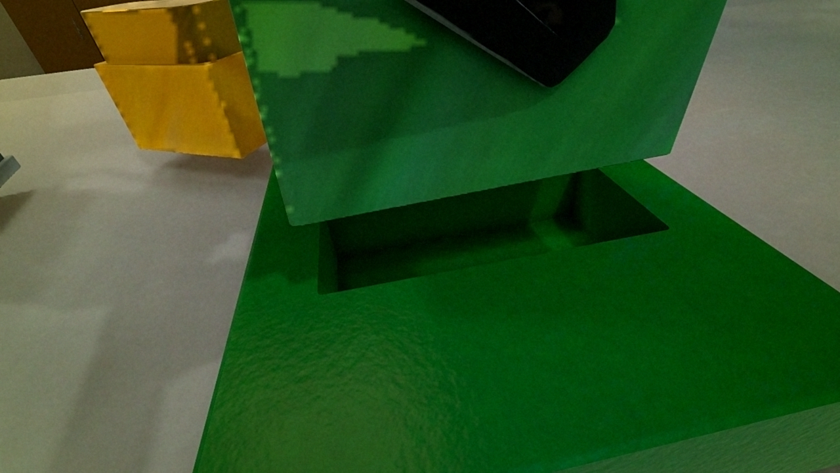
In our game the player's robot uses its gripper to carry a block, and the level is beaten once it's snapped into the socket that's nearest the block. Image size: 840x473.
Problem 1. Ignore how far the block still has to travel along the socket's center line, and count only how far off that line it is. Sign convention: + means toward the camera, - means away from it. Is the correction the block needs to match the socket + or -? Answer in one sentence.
The correction is -.

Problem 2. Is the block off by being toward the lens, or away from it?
Toward the lens, 1 mm.

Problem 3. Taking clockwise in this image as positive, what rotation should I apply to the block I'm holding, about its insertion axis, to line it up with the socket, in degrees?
+7.3°

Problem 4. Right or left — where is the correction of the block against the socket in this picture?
Right

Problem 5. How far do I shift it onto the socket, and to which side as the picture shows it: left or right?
2 mm to the right

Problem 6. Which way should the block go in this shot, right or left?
It should go right.

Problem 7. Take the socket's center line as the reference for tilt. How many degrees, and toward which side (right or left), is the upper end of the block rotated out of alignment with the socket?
2.8° to the right

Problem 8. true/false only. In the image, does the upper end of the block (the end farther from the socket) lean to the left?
false

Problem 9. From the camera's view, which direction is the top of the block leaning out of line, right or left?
Right
